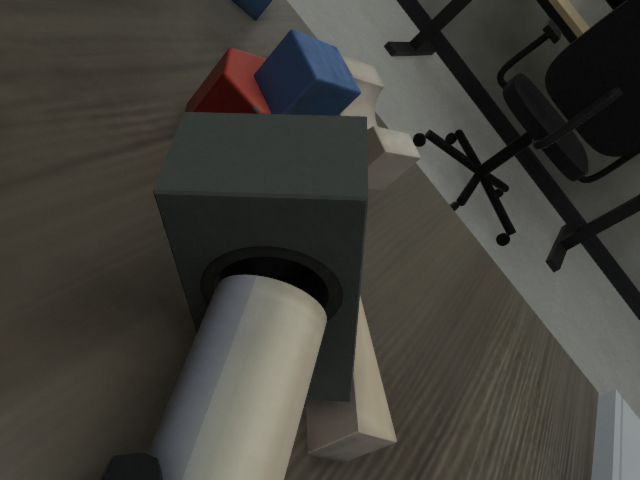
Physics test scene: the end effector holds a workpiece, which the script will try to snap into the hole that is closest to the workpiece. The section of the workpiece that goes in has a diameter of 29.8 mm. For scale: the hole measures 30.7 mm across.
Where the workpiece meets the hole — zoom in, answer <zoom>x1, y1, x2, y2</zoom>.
<zoom>90, 130, 440, 480</zoom>
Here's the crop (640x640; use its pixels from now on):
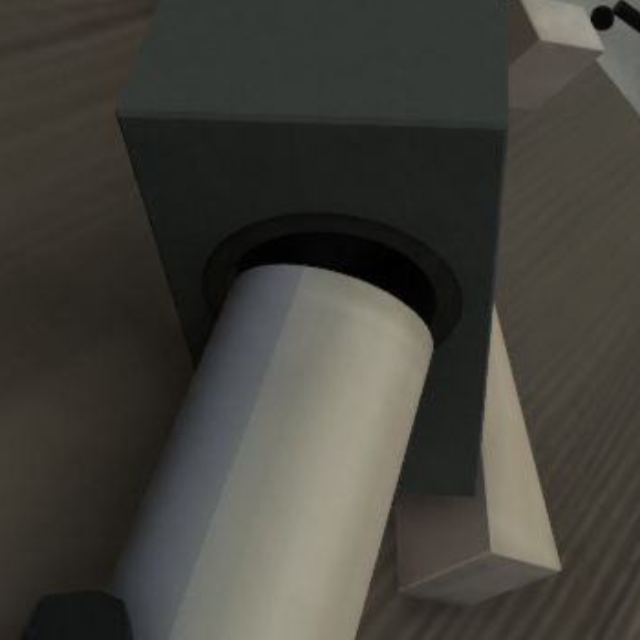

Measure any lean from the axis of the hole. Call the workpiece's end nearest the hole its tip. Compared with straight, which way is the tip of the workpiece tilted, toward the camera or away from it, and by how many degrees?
Toward the camera, 12°

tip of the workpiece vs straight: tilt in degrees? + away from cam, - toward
-12°

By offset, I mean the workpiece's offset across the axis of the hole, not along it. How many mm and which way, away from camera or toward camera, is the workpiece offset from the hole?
2.5 mm toward the camera.

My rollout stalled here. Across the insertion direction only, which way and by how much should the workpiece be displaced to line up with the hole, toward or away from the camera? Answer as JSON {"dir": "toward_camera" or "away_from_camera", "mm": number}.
{"dir": "away_from_camera", "mm": 2.5}

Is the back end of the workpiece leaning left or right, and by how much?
Left, 10°

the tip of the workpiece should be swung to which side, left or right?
left

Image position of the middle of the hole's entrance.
[332, 300]

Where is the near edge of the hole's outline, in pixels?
[341, 232]

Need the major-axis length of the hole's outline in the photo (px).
210

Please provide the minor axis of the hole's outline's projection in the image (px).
126

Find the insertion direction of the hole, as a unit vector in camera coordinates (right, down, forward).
[0.05, -0.73, 0.69]

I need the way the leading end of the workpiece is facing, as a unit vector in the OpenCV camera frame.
[0.25, -0.81, 0.53]

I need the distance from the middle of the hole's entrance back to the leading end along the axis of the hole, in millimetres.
4.6
